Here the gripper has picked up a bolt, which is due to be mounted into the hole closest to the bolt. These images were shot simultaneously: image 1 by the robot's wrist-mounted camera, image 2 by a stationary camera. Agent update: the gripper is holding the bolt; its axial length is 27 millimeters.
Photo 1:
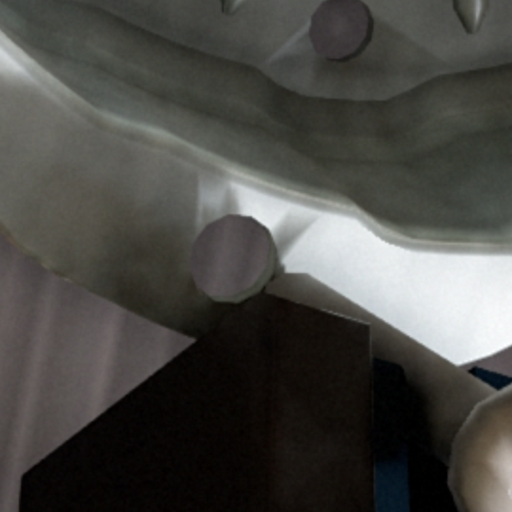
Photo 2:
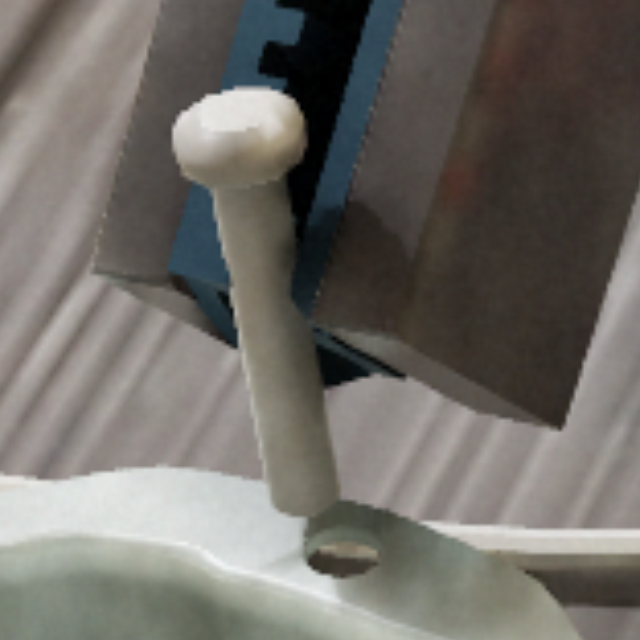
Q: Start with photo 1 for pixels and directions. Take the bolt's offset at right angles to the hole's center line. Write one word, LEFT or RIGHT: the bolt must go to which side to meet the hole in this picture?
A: LEFT

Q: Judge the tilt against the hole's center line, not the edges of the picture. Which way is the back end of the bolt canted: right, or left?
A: It's canted right.

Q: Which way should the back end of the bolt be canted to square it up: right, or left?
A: It should be canted left.

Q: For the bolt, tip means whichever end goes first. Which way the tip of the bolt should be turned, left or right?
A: It should be turned to the right.

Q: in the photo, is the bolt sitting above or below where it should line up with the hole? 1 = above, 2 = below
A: 2

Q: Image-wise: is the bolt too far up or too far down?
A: Too far down

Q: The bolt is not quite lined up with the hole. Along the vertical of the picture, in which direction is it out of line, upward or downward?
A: Downward
